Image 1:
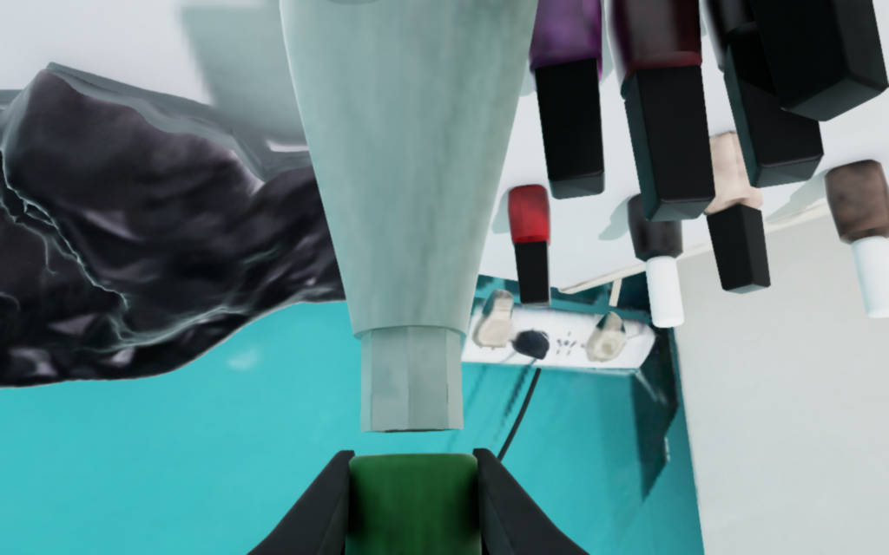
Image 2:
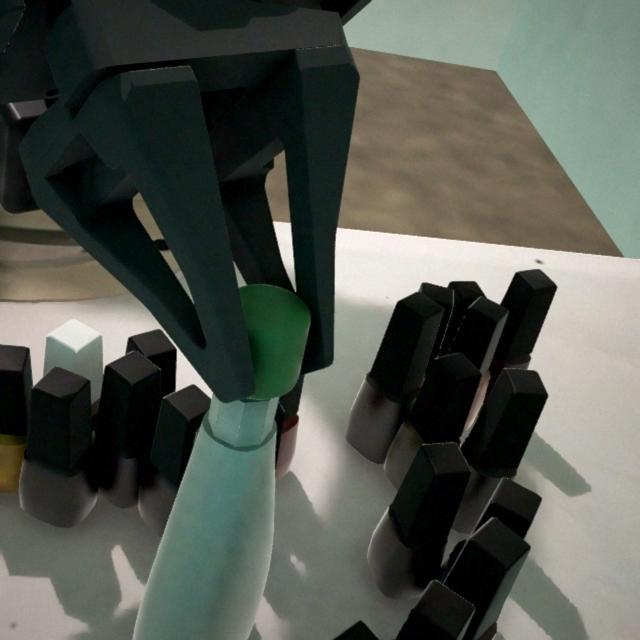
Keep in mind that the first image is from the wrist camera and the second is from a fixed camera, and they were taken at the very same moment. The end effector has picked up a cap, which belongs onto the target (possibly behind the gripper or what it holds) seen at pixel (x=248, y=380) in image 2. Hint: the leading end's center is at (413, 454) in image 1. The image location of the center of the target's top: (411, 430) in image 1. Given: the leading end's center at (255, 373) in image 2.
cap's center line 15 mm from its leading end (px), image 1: (413, 546)
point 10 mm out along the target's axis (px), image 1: (412, 490)
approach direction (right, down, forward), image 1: [-0.03, -0.96, 0.28]
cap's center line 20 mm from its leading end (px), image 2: (265, 313)
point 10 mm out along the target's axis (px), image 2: (254, 352)
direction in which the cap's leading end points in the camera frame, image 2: [-0.17, 0.79, 0.59]
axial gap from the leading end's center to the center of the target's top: 4 mm
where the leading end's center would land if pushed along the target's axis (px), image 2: (253, 384)
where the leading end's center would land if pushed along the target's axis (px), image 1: (413, 431)
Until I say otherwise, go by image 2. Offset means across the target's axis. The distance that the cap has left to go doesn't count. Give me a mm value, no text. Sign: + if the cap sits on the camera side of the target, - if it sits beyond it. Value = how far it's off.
1
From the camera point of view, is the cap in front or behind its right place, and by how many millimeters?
In front, 1 mm
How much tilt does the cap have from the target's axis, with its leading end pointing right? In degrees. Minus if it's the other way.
1
